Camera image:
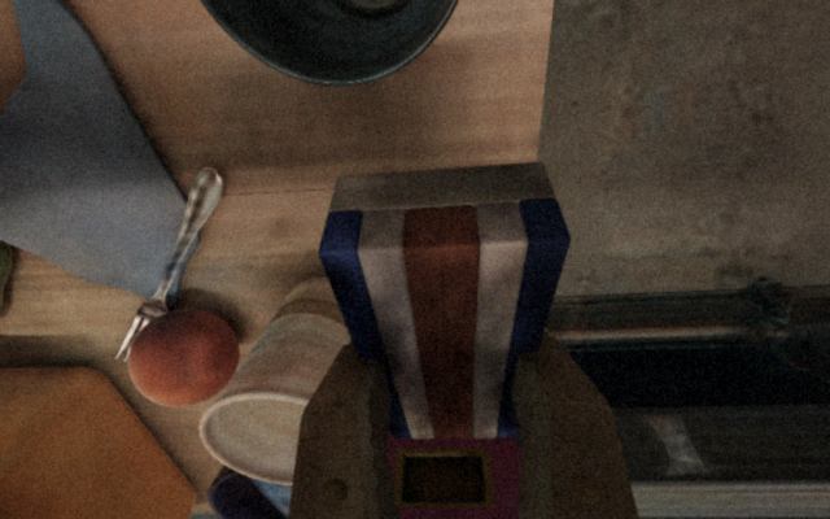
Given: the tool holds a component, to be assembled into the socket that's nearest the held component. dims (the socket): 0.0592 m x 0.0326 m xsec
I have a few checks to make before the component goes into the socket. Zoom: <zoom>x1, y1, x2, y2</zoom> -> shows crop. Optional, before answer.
<zoom>250, 89, 680, 519</zoom>
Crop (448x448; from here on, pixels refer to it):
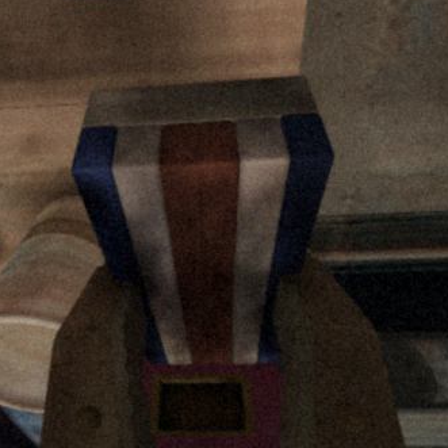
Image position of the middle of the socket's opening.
(201, 403)
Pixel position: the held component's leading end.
(210, 330)
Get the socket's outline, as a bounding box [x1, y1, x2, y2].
[158, 378, 246, 430]
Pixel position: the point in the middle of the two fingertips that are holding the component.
(205, 249)
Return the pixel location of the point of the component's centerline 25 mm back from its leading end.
(209, 306)
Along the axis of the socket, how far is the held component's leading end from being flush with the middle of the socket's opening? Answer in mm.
Hard to tell from nearly end-on: about 120 to 154 mm. A look from the side would settle it.
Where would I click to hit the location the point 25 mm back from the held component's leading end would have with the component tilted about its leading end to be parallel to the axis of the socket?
(208, 306)
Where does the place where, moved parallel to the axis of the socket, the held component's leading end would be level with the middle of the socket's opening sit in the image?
(216, 405)
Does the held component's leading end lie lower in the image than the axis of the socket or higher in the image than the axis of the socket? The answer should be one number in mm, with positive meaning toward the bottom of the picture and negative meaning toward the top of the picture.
2
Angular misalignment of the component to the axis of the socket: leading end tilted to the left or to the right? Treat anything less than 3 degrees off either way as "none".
none
